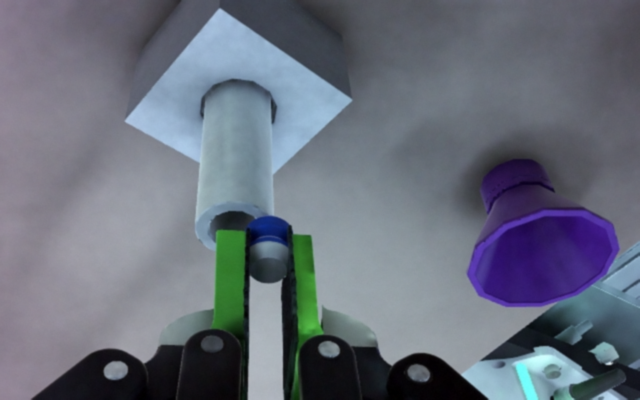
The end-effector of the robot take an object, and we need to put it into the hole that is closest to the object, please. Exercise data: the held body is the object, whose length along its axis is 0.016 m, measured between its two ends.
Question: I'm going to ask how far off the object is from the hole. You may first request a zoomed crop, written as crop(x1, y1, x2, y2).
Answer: crop(130, 140, 330, 340)
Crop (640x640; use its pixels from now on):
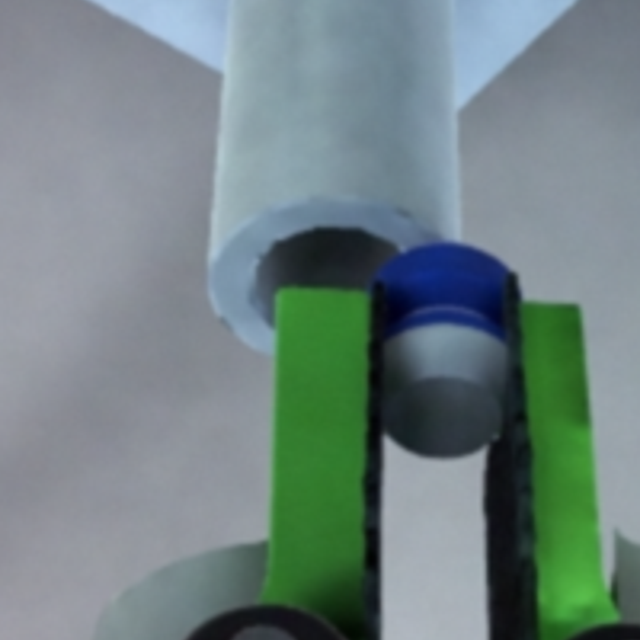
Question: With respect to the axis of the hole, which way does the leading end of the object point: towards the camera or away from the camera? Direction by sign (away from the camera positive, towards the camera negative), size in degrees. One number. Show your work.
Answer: Leading end at (444,282)
10 mm back along its center line: (443,365)
If it were straight, that would be at (446,371)
The difference has a component of 6.1 px towards the camera
At about 8.12 px/mm, that's 6.1 / 8.12 = 0.8 mm
Its tail end leans asin(0.8 / 10) = 5° that way, so its leading end points away from the camera
Answer: 5
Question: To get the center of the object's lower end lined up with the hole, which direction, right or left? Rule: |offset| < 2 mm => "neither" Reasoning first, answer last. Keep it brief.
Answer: Leading end at (444,282), hole at (335,288)
Gap along the axis ≈ 4.5 mm
Pushed straight in, it lands at (444,244)
Its miss has a component of 108.6 px right
Scale that way ≈ 11.6 px/mm
Offset = 108.6 / 11.6 = 9.4 mm
Answer: Left
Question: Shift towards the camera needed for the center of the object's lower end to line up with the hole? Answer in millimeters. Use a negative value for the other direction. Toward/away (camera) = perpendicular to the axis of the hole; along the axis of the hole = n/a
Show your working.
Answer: Leading end at (444,282), hole at (335,288)
Gap along the axis ≈ 4.5 mm
Pushed straight in, it lands at (444,244)
Its miss has a component of 43.5 px towards the camera
Scale that way ≈ 7.99 px/mm
Offset = 43.5 / 7.99 = 5.4 mm
Answer: -5.4
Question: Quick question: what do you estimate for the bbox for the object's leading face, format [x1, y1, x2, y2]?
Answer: [376, 230, 513, 331]
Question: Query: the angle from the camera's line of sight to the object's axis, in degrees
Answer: 42°
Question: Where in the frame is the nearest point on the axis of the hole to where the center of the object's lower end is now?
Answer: (334,325)
